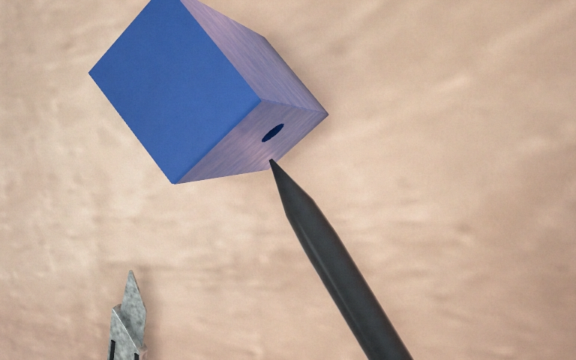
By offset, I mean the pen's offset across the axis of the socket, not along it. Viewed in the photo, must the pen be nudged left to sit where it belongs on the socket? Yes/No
No
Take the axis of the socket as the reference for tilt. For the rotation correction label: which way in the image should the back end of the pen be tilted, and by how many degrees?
Right, 7°
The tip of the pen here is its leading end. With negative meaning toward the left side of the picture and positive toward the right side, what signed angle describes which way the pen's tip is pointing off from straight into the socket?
+7°
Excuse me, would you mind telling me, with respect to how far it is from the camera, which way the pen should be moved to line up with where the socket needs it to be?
Farther from the camera
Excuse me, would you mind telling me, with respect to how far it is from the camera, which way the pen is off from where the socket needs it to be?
Too near the camera
